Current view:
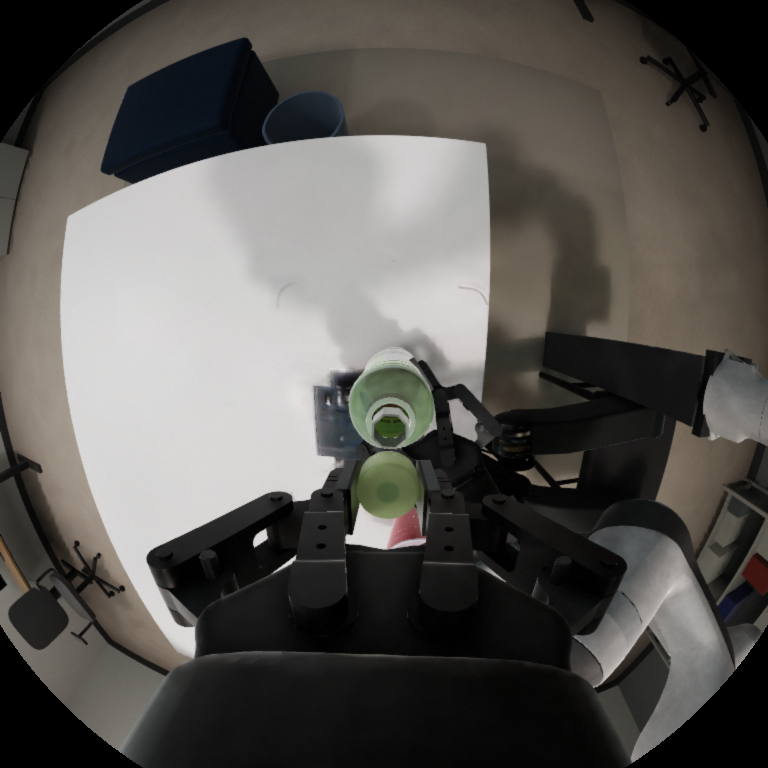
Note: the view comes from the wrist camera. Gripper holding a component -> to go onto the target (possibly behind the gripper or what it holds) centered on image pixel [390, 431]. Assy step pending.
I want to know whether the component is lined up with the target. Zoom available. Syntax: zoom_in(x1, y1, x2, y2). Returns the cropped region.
zoom_in(300, 370, 460, 530)
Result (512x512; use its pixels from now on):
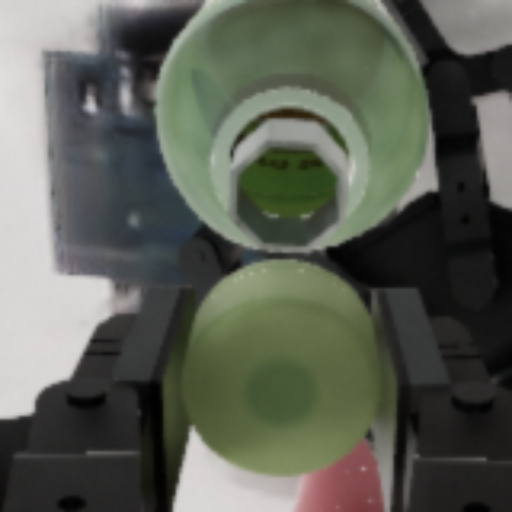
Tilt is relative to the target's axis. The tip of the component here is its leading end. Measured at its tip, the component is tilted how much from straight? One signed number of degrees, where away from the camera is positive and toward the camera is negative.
+8°
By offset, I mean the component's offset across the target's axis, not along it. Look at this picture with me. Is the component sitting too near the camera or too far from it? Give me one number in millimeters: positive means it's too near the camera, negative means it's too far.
-11 mm
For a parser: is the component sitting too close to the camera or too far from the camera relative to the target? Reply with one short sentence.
It is too far from the camera.
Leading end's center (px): (282, 347)
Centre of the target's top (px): (288, 198)
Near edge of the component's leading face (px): (286, 259)
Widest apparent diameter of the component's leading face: 185 px
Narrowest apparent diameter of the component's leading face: 168 px
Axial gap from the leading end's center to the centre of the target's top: 37 mm
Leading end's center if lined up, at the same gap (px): (284, 282)
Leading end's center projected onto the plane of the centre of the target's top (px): (287, 253)
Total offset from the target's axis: 11 mm
